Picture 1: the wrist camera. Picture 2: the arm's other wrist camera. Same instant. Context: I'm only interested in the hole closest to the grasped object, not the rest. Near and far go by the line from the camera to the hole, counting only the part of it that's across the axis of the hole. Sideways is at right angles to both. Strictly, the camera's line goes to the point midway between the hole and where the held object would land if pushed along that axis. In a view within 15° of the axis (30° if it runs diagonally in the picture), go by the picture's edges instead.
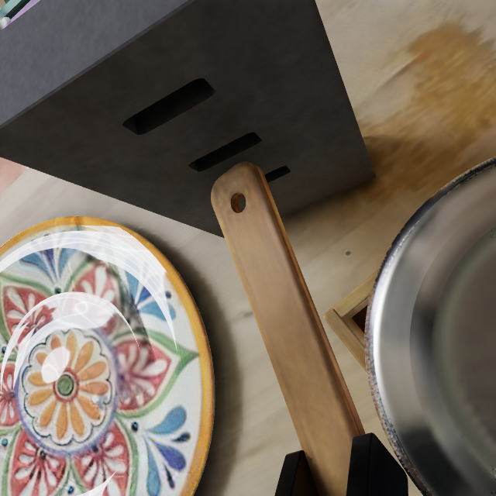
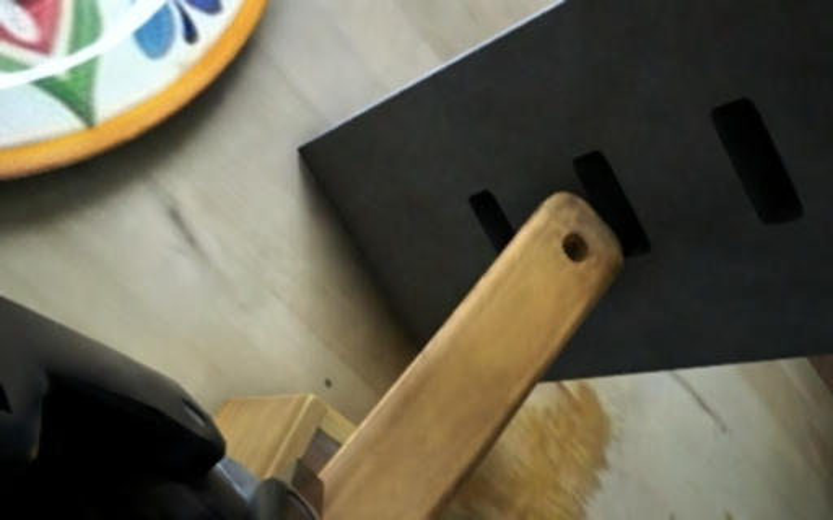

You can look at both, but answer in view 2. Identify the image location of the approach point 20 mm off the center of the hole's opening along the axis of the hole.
[576, 241]

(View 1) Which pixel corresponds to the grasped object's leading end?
[230, 173]

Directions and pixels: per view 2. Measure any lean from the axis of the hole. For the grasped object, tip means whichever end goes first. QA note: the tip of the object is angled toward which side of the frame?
Left

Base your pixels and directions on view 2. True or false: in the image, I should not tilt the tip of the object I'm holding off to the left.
True

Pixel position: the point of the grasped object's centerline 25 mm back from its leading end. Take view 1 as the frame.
[250, 224]

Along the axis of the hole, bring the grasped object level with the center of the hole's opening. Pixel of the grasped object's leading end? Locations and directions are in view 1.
[224, 154]

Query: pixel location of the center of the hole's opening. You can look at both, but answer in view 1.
[224, 153]

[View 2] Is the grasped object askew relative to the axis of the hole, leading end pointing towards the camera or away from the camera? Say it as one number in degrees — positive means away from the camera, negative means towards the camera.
0

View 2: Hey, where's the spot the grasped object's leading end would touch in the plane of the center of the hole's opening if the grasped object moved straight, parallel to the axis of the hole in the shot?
[609, 205]

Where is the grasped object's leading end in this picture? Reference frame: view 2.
[593, 221]

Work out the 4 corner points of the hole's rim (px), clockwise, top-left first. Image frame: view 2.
[569, 160], [601, 148], [654, 251], [621, 259]

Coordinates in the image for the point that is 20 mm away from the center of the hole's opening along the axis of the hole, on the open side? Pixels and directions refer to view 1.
[237, 194]

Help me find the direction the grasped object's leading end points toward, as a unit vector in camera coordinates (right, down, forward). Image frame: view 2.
[0.55, -0.55, 0.63]

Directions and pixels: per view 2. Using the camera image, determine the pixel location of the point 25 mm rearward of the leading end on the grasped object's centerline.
[551, 273]

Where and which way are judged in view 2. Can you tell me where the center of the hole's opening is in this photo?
[611, 205]

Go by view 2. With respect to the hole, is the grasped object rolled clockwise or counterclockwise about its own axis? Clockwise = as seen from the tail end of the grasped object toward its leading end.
counterclockwise

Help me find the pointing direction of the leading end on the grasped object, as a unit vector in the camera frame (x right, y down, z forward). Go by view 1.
[-0.33, -0.89, 0.31]

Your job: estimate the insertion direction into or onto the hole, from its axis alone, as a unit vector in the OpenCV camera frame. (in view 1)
[-0.28, -0.92, 0.26]
